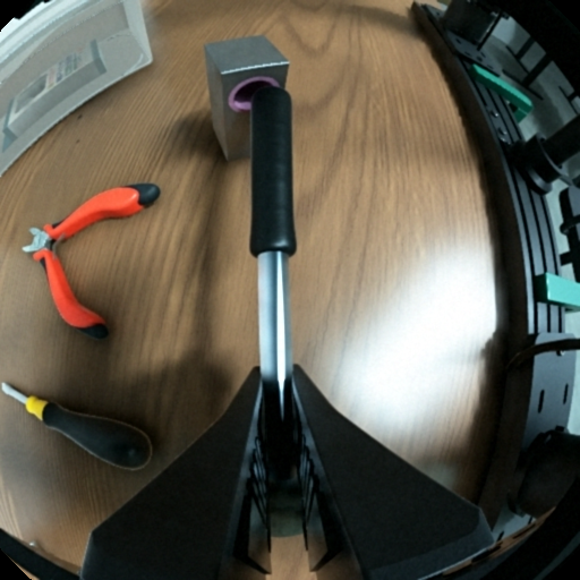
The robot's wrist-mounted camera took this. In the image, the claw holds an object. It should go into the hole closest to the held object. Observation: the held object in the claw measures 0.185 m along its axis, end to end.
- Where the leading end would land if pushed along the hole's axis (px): (269, 91)
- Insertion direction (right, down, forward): [-0.40, -0.91, 0.13]
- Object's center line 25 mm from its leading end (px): (271, 128)
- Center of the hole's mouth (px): (254, 95)
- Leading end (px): (271, 95)
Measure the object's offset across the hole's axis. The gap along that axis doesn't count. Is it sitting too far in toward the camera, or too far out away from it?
Too far out away from it
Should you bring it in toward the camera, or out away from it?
In toward the camera
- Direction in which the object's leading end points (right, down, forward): [-0.03, -0.98, 0.18]
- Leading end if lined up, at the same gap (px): (256, 98)
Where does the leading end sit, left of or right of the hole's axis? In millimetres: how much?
7.0 mm right
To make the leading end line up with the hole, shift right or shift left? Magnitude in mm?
7.0 mm left
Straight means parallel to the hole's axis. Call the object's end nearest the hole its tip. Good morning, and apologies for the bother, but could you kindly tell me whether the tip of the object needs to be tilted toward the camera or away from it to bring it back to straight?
Toward
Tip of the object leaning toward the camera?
No
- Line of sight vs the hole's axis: 42°
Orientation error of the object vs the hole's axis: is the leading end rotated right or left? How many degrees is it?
20° right
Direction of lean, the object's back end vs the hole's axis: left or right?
Left
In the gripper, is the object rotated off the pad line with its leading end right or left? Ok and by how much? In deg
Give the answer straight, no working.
1° right
